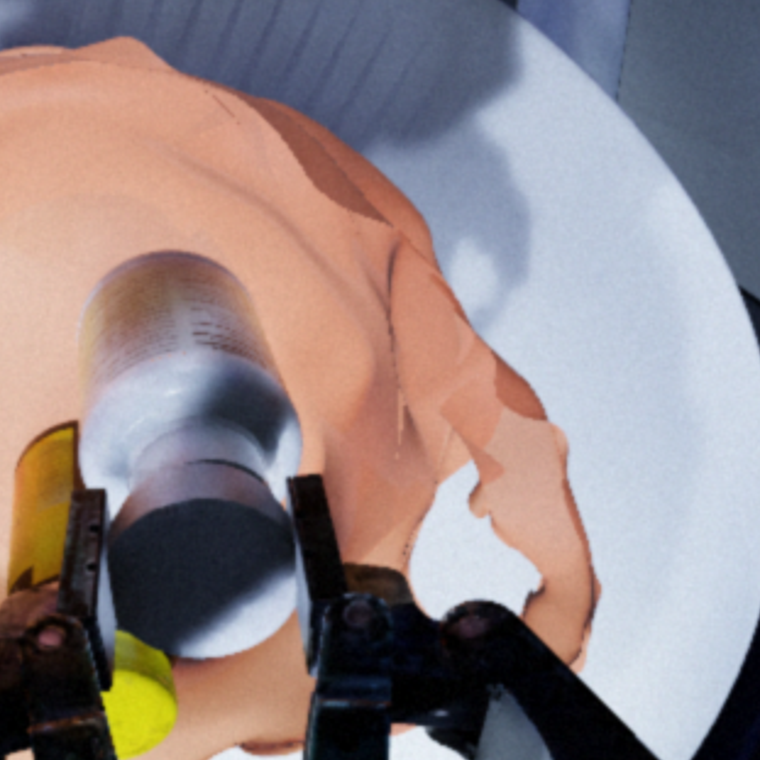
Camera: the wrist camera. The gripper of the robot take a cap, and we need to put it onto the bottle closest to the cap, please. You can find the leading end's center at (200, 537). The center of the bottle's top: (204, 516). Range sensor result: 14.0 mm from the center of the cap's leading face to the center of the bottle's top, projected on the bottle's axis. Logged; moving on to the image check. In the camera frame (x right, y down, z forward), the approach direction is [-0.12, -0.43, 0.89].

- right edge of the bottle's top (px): (274, 502)
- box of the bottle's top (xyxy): [133, 459, 274, 568]
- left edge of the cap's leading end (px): (115, 550)
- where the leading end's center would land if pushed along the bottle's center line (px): (192, 497)
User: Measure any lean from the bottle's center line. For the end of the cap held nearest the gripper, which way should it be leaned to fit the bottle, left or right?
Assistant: right
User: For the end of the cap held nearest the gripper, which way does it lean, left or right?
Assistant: left
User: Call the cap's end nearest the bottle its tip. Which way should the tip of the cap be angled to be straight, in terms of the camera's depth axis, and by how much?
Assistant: Toward the camera, 7.6°
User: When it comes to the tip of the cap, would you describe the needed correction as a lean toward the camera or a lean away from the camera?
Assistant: Toward
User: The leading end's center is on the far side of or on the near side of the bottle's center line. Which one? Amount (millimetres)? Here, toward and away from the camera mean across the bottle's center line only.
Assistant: 6 mm to the near side
